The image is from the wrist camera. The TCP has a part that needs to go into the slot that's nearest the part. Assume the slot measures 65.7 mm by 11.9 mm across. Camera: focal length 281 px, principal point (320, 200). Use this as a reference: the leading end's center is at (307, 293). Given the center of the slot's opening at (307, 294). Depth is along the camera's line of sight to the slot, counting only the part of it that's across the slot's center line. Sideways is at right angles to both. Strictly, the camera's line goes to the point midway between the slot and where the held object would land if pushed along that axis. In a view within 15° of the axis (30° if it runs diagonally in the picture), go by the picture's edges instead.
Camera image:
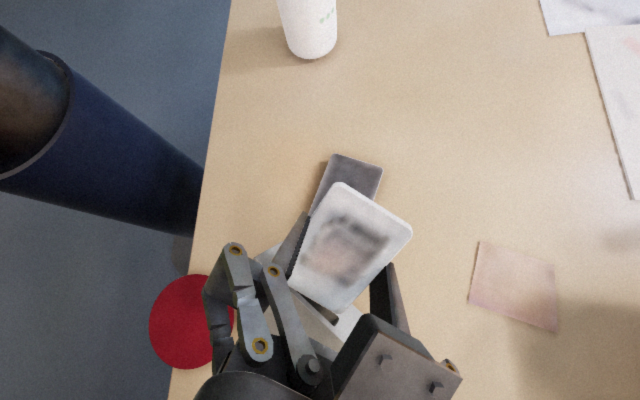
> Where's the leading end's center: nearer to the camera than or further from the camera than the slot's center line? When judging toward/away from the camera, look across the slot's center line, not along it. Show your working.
Leading end at (307, 293), slot at (307, 294)
Gap along the axis ≈ 9.2 mm
Pushed straight in, it lands at (301, 300)
Its miss has a component of 8.3 px nearer to the camera
Scale that way ≈ 0.86 px/mm
Offset = 8.3 / 0.86 = 9.7 mm
Answer: nearer
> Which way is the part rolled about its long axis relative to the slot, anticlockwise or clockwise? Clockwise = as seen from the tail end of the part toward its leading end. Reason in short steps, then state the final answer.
Across its leading end, its midline runs from (275, 274) to (338, 311)
Matched to the slot, that would run from (280, 268) to (335, 320)
So it's rolled about 19° anticlockwise
Answer: anticlockwise
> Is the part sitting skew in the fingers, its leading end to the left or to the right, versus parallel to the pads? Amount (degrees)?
left, 1°
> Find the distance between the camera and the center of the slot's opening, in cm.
24.6 cm
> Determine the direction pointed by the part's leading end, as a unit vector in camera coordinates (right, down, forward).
[-0.51, 0.76, 0.41]
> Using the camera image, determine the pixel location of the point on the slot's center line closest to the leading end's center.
(312, 287)
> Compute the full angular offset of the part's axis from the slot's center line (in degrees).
1°
